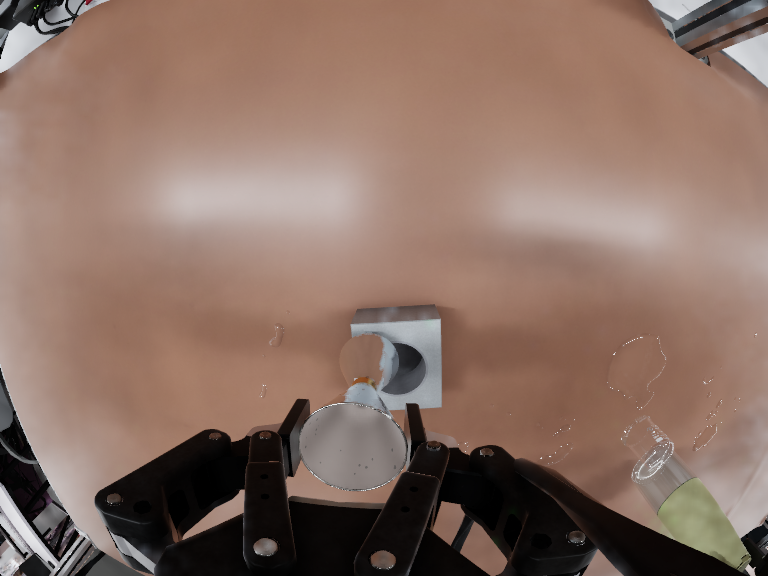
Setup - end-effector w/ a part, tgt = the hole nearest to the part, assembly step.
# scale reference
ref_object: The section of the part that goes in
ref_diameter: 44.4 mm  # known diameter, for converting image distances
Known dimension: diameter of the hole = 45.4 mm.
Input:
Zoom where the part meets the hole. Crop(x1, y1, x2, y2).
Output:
crop(170, 286, 460, 576)
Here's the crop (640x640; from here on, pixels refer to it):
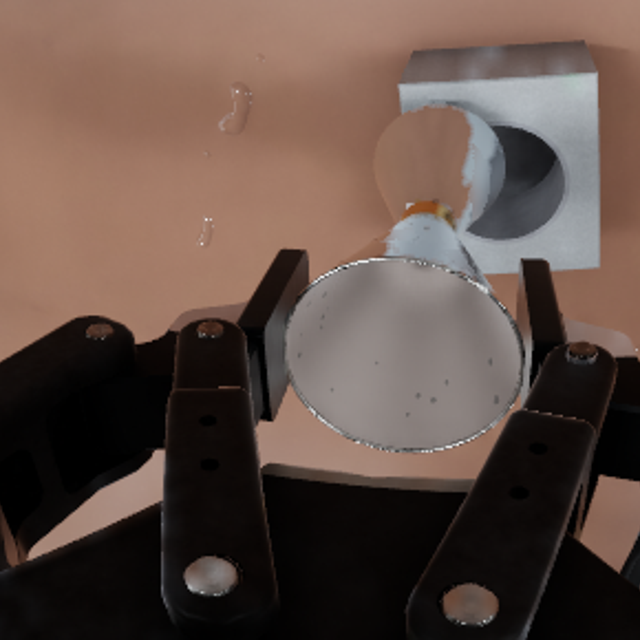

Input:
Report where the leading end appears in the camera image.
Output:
(439, 167)

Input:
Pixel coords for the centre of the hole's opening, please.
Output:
(500, 185)

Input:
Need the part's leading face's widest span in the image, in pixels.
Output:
132 px

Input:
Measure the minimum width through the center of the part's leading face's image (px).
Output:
122 px

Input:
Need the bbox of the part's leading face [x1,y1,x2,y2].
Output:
[374, 104, 505, 226]

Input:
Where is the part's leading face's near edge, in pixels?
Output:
(445, 104)

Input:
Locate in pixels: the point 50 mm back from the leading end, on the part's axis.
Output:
(427, 227)

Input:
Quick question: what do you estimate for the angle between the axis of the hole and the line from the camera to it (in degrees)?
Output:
26°

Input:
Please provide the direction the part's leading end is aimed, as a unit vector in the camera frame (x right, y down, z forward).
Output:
[0.02, -0.12, 0.99]

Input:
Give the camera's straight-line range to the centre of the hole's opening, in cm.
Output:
26.2 cm

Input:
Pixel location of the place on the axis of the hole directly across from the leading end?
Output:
(500, 197)

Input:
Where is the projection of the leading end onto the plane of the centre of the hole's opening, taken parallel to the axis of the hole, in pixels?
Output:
(441, 155)

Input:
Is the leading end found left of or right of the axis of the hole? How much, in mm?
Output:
Left, 21.7 mm

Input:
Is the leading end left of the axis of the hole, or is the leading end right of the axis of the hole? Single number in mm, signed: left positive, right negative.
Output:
21.7

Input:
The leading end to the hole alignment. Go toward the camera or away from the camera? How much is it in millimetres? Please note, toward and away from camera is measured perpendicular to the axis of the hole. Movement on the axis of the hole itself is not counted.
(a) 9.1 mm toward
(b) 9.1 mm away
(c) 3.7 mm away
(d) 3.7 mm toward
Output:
b

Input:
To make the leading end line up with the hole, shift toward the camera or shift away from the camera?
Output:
Away

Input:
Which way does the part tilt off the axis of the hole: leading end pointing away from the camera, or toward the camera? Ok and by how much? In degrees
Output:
Away, 5°

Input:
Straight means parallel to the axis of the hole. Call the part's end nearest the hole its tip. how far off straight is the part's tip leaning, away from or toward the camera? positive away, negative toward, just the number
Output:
+5°
